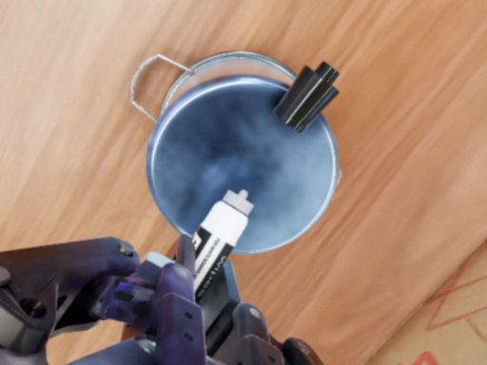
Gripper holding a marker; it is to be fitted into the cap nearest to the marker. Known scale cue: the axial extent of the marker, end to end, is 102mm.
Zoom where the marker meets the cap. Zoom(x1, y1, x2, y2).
zoom(150, 80, 350, 280)
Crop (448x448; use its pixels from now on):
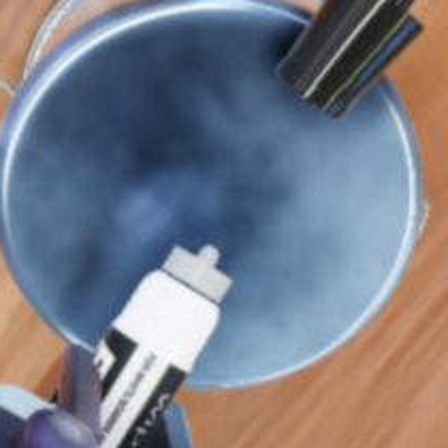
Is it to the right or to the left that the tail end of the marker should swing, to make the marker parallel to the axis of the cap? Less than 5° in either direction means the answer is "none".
left
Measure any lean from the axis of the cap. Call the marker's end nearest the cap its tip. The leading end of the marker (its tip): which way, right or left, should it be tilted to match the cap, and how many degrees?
Right, 7°
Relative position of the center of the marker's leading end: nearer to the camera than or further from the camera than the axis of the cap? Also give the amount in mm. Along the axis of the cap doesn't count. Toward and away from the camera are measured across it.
Hard to tell from this view: somewhere between 13.0 mm nearer and 0.0 mm. A closer look or another angle would help.
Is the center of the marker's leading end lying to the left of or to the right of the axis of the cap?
right
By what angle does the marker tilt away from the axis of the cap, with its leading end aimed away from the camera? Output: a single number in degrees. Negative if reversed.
+21
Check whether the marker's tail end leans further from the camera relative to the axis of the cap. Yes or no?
no
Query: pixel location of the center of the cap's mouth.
(308, 94)
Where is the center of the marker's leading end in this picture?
(214, 247)
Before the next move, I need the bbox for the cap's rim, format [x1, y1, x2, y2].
[278, 71, 337, 118]
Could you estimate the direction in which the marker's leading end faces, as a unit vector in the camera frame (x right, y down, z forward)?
[0.53, -0.84, 0.07]
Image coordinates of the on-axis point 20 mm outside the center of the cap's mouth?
(243, 175)
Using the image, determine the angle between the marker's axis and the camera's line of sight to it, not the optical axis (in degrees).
87°
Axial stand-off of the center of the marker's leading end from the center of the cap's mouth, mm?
33.6 mm
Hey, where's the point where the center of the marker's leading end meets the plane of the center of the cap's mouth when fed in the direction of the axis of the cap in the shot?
(323, 112)
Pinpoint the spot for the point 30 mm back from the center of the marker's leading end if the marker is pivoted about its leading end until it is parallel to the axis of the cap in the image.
(125, 356)
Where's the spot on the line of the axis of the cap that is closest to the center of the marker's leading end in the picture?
(202, 227)
